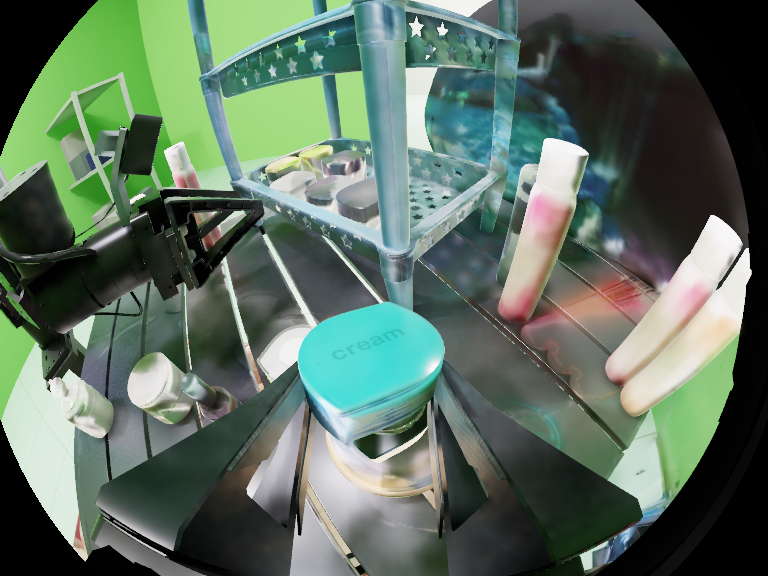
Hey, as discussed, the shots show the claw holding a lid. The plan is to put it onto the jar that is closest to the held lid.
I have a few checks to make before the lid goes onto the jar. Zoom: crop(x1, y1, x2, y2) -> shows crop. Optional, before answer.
crop(250, 270, 460, 480)
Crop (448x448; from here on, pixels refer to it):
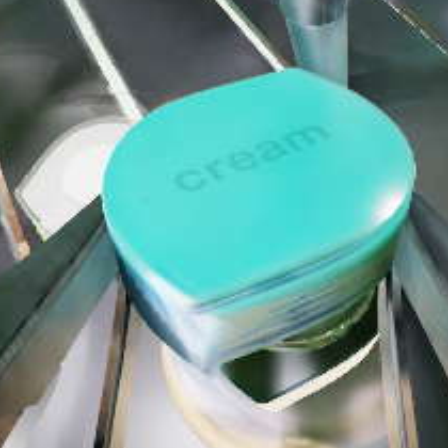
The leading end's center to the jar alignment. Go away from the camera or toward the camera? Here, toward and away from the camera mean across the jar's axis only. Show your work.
Leading end at (259, 224), jar at (289, 260)
Gap along the axis ≈ 24.6 mm
Pushed straight on, it lands at (271, 275)
Its miss has a component of 10.9 px toward the camera
Scale that way ≈ 4.37 px/mm
Offset = 10.9 / 4.37 = 2.5 mm
Answer: away
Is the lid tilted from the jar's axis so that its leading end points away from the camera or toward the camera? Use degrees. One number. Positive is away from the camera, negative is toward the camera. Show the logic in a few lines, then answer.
If it were straight, the lid would be seen about 27° from end-on
It's seen about 45° from end-on
Its rear end leans 45 - 27 = 18° away from the camera, so its leading end points toward the camera
Answer: -18
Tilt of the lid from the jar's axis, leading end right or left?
left
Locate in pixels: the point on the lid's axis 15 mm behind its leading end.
(257, 155)
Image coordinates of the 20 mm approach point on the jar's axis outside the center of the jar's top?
(283, 218)
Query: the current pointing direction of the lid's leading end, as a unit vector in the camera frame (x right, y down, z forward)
[-0.01, 0.89, 0.45]
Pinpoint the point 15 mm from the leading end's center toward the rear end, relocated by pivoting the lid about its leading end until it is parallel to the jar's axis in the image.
(249, 180)
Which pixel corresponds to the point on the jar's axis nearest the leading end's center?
(281, 207)
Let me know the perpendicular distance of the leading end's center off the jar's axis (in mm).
4.9 mm
